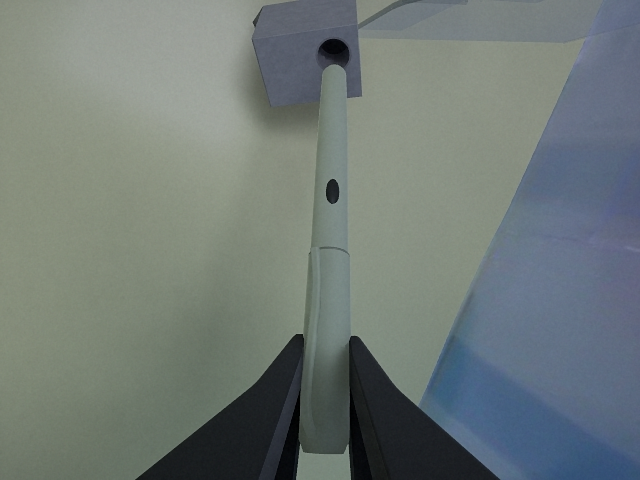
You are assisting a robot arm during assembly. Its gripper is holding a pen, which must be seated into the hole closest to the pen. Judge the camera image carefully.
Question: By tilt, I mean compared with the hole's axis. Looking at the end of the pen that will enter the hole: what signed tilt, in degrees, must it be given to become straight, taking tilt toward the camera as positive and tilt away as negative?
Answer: -13°

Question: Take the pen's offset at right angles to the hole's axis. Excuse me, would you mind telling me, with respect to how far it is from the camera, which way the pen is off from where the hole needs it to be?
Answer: Too near the camera

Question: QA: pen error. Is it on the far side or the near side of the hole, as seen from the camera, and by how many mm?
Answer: Near side, 6 mm
